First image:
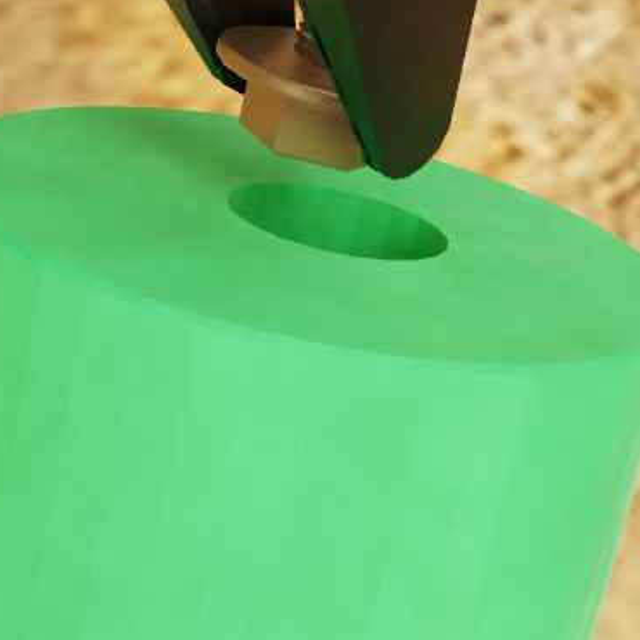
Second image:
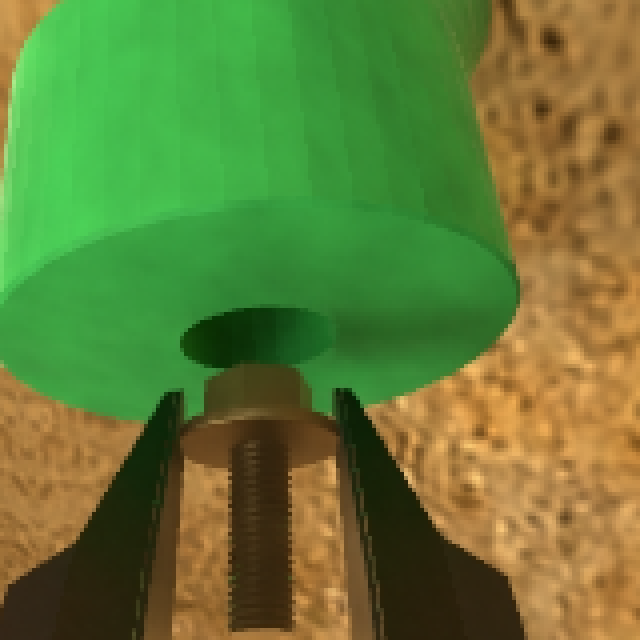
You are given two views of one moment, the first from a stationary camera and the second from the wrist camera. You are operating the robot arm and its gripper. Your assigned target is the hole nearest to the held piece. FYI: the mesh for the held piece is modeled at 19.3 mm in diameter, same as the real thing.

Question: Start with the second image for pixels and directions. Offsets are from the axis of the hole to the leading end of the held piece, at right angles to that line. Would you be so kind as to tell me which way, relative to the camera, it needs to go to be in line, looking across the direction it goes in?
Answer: Away from the camera
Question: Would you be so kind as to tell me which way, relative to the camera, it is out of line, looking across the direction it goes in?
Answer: Toward the camera
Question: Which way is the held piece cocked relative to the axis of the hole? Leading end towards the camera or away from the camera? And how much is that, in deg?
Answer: 1° away
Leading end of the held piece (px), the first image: (313, 145)
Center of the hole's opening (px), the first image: (340, 220)
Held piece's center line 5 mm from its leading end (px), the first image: (325, 94)
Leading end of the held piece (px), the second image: (258, 381)
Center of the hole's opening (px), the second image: (259, 340)
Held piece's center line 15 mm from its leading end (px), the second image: (260, 509)
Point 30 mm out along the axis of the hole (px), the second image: (277, 588)
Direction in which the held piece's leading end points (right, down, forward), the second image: [-0.02, -0.81, 0.58]
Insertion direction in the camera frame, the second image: [-0.08, -0.82, 0.56]
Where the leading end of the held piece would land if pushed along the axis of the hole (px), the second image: (254, 321)
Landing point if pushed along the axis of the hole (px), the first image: (296, 225)
